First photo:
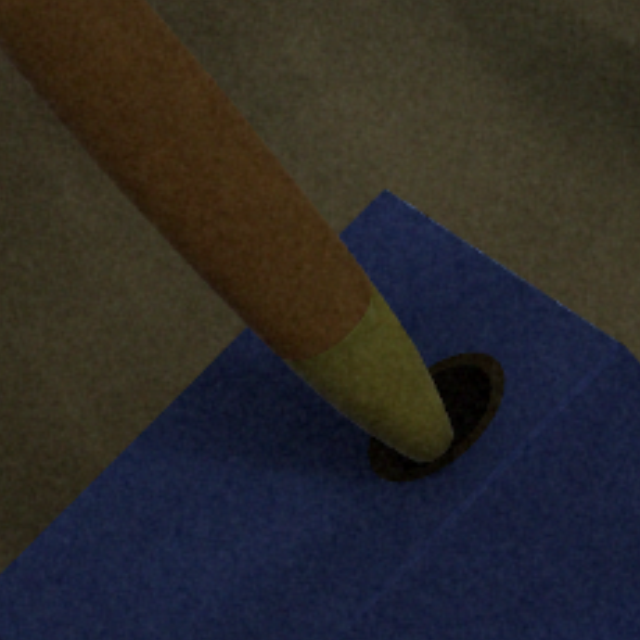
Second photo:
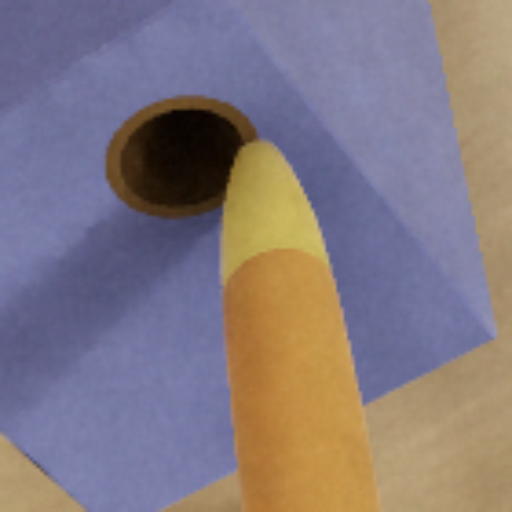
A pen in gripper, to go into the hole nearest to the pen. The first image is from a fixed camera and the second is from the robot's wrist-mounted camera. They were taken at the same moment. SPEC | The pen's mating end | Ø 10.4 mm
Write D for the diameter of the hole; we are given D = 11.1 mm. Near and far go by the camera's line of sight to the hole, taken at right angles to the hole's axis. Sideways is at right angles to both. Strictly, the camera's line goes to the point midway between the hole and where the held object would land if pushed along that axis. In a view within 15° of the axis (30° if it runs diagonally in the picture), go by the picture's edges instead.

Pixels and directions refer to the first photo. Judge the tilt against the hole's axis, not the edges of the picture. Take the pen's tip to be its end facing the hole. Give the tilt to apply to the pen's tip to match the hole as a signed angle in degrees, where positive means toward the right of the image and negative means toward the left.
+2°
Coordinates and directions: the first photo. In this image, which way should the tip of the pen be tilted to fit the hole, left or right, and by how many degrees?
Right, 2 degrees
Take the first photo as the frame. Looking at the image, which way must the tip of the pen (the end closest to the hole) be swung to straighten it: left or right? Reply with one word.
right
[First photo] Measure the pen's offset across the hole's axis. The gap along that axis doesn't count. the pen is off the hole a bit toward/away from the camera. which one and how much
toward, 6 mm
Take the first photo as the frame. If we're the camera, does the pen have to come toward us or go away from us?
away from us
